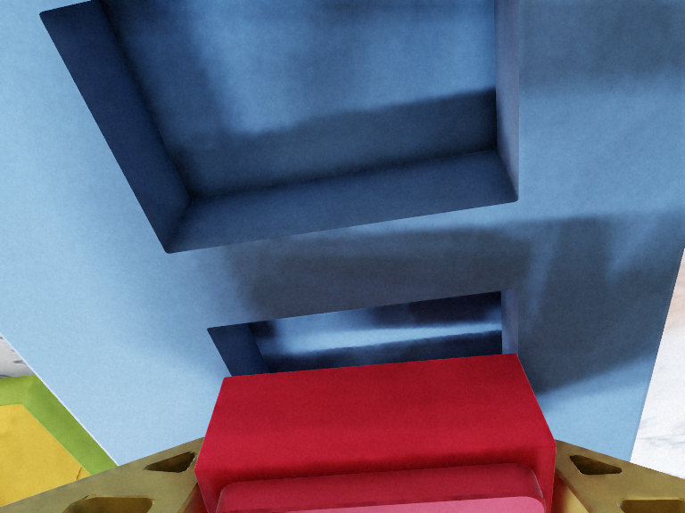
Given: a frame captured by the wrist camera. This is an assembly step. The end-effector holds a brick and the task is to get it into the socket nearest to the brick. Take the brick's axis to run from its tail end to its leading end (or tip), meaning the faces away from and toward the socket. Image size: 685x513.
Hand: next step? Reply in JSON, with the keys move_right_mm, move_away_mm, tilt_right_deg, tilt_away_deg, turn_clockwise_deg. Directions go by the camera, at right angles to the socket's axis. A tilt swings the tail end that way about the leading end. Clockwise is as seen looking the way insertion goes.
{"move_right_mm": -0.2, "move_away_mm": -6.7, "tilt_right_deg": -1, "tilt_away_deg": 13, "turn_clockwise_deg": -5}

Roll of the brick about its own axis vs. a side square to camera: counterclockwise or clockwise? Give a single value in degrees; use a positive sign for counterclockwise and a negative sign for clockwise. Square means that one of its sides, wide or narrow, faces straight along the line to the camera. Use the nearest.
2.8

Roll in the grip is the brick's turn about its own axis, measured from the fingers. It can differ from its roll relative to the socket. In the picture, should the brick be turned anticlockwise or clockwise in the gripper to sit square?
clockwise

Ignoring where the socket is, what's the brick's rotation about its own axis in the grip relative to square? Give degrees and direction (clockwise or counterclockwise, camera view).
5.7° counterclockwise
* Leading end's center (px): [375, 436]
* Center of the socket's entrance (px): [373, 375]
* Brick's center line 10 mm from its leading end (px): [378, 483]
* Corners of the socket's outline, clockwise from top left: [205, 328], [518, 288], [517, 416], [265, 440]
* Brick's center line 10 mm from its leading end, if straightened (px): [377, 492]
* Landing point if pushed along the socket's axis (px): [374, 398]
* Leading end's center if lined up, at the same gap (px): [374, 414]
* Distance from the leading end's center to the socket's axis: 6.7 mm
